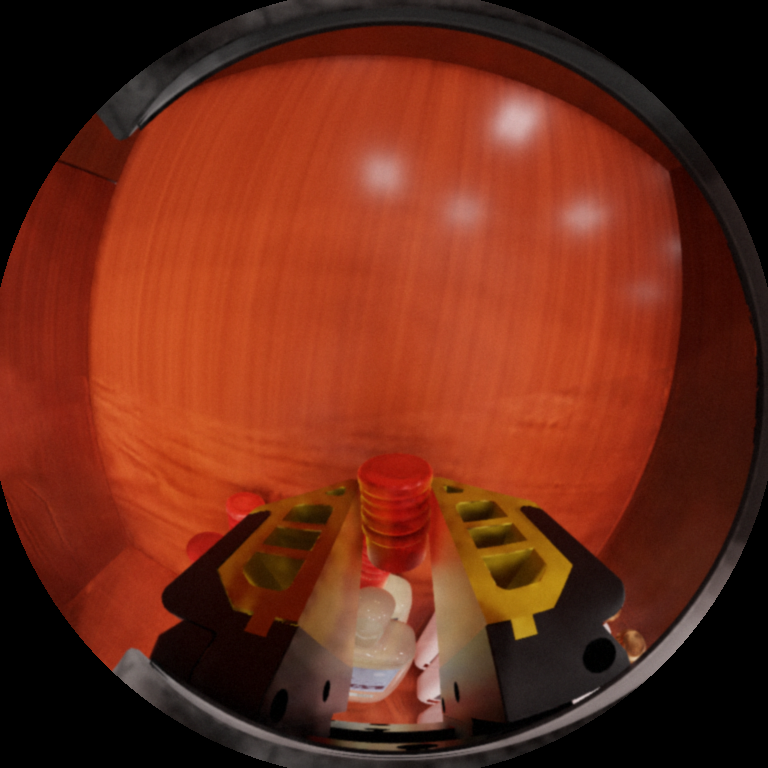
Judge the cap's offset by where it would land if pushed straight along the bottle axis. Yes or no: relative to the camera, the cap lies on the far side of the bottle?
Yes
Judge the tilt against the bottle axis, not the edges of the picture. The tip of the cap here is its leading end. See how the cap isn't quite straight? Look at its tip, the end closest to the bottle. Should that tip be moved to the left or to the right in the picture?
Left
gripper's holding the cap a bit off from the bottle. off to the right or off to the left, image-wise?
to the right
